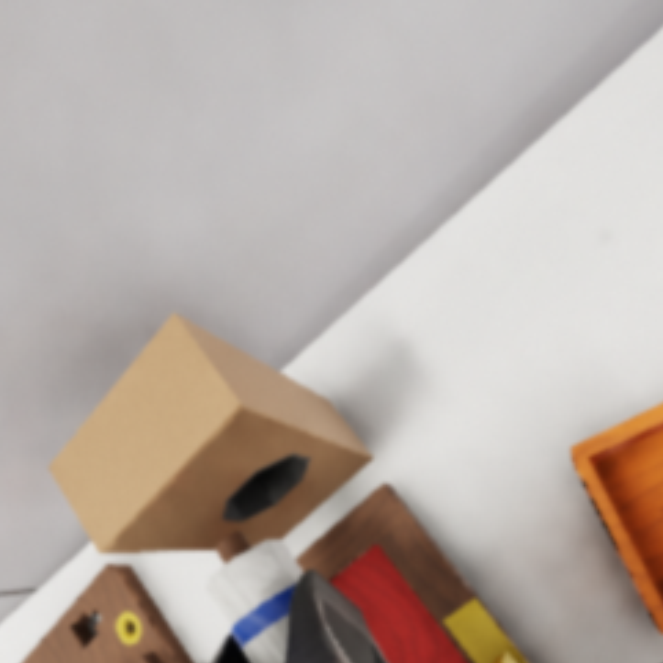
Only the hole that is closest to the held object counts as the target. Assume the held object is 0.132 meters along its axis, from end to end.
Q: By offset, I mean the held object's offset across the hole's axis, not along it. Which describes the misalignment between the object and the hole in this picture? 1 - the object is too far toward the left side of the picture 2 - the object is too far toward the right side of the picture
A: 1
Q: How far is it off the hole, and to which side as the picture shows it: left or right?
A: 17.3 mm to the left
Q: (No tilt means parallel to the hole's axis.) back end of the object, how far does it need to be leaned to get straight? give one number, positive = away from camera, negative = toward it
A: -4°
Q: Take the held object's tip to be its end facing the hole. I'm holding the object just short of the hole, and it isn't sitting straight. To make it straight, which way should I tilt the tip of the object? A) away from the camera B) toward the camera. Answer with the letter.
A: A
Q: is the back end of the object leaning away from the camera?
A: yes
